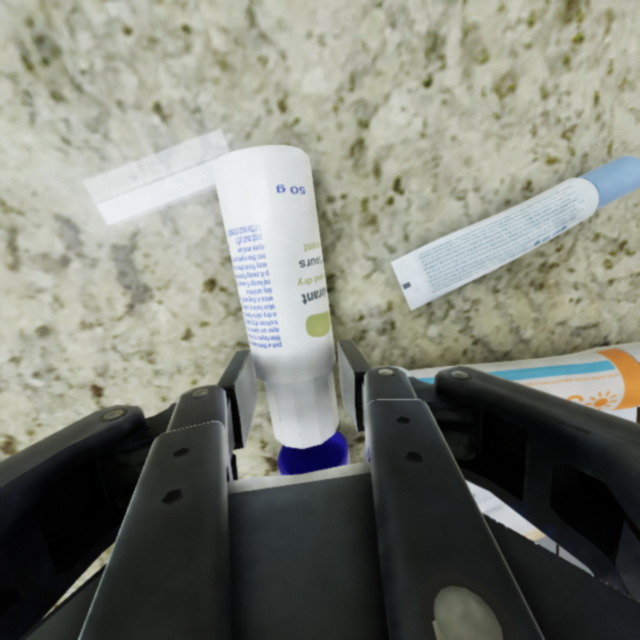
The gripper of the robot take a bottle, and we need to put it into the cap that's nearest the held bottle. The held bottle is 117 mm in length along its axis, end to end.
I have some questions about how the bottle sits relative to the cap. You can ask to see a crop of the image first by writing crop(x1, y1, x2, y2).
crop(90, 170, 450, 530)
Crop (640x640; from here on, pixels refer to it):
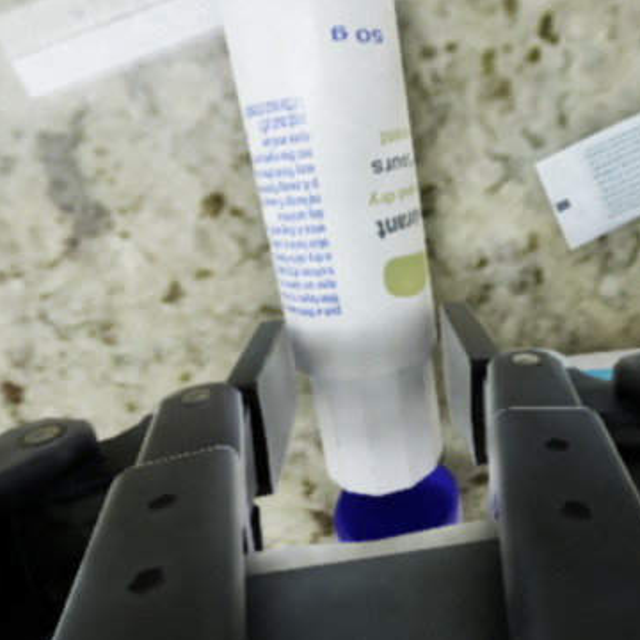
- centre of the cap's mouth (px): [396, 499]
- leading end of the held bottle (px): [384, 452]
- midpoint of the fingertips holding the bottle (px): [366, 350]
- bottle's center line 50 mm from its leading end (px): [356, 284]
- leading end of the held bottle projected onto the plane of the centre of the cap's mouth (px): [394, 501]
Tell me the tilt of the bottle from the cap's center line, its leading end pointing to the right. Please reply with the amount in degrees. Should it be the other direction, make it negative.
-1
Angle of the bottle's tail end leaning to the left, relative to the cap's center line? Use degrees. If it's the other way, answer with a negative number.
-1
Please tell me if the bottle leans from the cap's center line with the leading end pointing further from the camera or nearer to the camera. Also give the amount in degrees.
nearer, 1°
